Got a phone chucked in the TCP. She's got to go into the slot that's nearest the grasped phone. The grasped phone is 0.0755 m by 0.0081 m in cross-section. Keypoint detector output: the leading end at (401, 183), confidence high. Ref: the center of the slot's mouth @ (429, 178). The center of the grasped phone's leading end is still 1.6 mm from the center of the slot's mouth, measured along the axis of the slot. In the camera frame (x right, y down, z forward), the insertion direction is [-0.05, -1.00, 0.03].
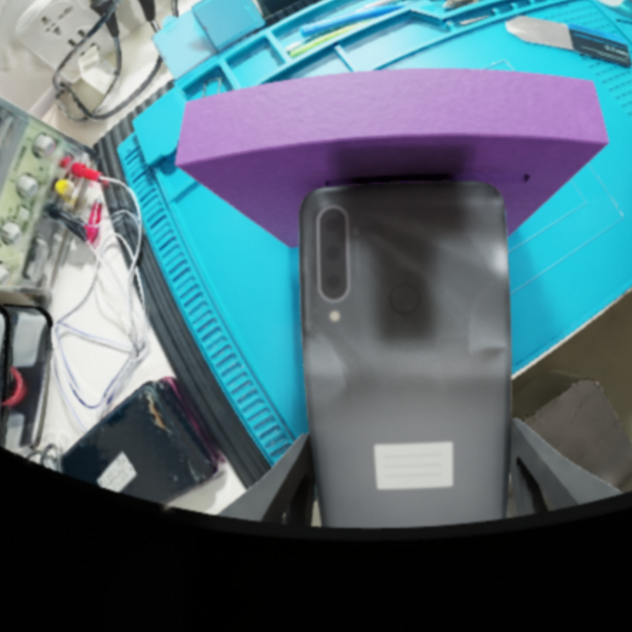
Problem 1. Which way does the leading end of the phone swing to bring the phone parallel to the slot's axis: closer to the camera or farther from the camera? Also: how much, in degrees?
4° farther

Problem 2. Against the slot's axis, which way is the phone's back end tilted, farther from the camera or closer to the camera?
Farther

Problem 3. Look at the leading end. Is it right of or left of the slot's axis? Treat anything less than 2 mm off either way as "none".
Left

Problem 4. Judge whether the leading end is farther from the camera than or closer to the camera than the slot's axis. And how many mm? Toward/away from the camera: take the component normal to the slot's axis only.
0 mm

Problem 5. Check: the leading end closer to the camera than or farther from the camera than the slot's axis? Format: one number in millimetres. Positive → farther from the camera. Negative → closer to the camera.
0
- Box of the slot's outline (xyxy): [323, 174, 532, 188]
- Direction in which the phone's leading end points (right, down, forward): [-0.04, -1.00, -0.04]
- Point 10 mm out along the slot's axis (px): (430, 203)
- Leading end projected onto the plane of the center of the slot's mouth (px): (400, 179)
